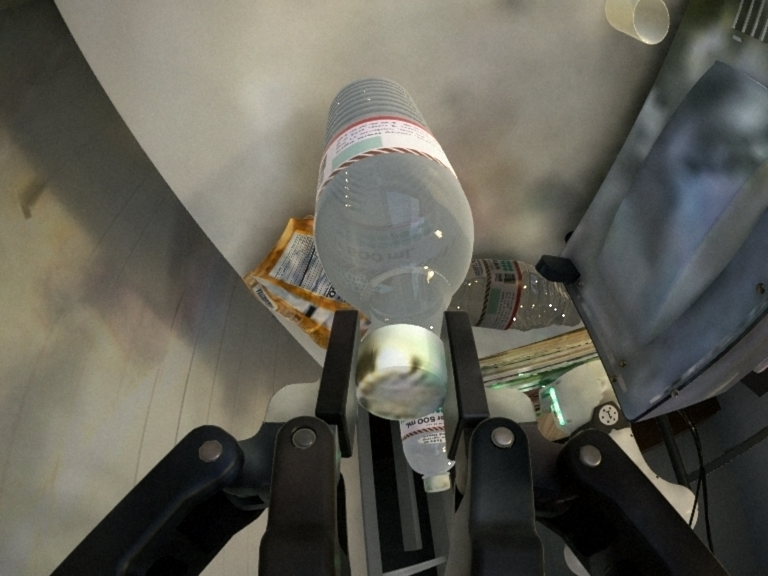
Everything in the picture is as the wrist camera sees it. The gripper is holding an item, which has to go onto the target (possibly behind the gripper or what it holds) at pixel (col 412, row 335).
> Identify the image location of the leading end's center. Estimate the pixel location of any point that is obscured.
(401,358)
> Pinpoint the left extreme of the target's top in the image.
(372,341)
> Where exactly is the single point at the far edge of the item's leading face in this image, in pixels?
(405,387)
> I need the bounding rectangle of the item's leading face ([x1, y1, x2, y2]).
[356, 324, 447, 387]
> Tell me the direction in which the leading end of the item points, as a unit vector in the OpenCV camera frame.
[0.04, -0.56, 0.82]
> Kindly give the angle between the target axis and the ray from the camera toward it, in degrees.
56°
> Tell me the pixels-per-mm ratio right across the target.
3.3
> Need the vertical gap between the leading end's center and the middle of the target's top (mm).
6.0 mm
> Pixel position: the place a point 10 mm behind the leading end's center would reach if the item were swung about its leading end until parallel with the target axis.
(406,388)
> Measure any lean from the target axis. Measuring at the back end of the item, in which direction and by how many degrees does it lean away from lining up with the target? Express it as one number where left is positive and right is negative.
+6°
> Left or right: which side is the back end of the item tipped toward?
Left
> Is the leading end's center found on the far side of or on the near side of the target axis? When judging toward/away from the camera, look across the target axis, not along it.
Far side
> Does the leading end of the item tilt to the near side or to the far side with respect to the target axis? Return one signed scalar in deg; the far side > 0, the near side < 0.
14
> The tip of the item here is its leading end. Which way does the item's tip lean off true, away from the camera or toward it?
Away
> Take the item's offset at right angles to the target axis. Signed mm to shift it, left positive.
-4.1 mm
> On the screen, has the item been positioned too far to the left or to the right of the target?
It has been positioned too far to the left.
